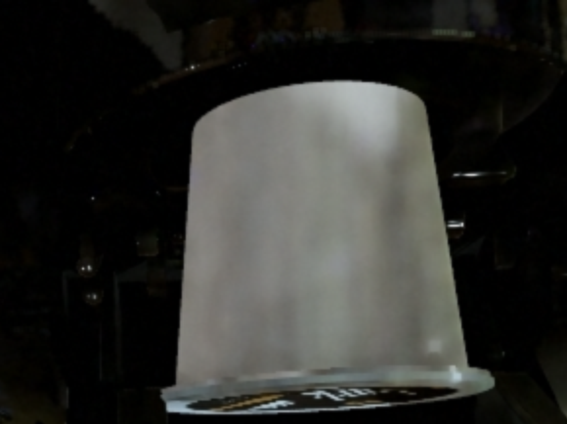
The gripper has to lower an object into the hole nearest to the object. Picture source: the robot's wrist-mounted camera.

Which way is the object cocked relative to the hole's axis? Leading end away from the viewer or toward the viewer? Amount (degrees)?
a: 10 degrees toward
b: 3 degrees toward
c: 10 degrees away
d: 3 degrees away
b
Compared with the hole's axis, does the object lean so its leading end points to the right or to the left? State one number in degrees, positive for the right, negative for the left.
1
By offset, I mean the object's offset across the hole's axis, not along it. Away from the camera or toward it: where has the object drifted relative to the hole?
Toward it
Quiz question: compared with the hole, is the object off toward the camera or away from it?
Toward it
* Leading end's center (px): [307, 125]
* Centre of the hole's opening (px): [320, 162]
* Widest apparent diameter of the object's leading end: 235 px
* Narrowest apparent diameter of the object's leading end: 77 px
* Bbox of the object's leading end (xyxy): [192, 80, 426, 161]
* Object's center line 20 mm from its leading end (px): [313, 252]
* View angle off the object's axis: 72 degrees
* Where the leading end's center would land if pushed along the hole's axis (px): [305, 99]
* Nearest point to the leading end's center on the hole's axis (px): [321, 185]
